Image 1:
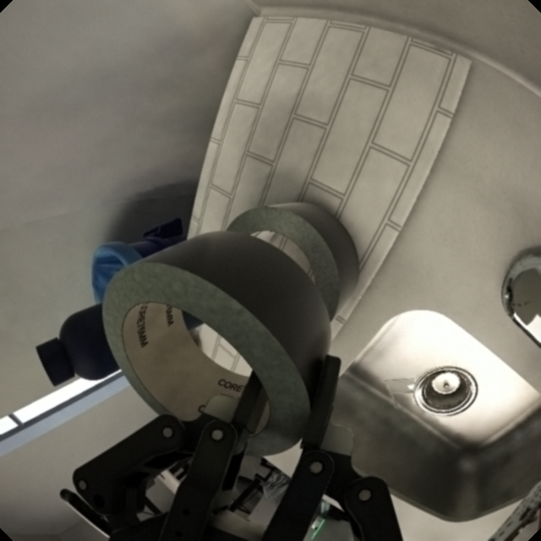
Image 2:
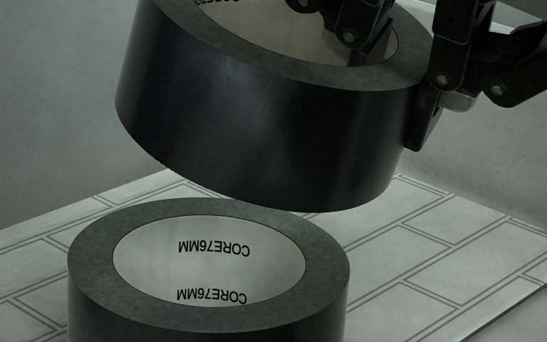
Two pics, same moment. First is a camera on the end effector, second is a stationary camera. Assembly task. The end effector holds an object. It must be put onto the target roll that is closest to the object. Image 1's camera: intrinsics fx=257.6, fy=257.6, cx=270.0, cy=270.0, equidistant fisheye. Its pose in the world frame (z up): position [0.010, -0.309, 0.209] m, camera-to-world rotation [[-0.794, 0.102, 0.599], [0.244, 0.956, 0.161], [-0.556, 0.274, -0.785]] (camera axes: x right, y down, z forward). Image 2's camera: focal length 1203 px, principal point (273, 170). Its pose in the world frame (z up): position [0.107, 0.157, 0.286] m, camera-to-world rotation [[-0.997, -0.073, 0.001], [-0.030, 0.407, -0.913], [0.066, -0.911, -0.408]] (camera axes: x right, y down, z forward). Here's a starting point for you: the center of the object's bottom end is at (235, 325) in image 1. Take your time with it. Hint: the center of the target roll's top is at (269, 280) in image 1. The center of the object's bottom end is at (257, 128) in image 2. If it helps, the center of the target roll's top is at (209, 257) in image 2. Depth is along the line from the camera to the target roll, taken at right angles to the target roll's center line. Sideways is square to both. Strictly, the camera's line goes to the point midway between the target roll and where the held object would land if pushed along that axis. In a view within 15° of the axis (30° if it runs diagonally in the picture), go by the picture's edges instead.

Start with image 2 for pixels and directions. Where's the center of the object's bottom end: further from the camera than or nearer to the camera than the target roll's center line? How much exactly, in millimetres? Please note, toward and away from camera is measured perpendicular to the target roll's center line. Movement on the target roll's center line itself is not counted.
Nearer, 10 mm
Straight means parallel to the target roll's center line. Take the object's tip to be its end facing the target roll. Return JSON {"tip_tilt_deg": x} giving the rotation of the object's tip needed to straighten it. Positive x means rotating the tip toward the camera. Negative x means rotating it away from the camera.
{"tip_tilt_deg": 7}
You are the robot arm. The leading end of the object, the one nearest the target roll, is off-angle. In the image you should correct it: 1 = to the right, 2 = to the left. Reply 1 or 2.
1
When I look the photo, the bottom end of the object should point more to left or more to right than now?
right
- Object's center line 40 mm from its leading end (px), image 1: (197, 369)
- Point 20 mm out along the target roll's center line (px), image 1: (254, 289)
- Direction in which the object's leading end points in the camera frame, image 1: [0.34, -0.34, 0.87]
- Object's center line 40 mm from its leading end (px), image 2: (287, 34)
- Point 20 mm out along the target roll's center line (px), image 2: (212, 212)
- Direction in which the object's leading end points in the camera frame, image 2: [-0.28, 0.83, 0.49]
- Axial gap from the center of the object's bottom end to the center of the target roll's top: 61 mm
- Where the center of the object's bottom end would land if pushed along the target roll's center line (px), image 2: (247, 271)
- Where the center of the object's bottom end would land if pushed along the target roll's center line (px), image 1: (289, 290)
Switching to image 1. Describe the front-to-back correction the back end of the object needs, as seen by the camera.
Leaning away from the camera
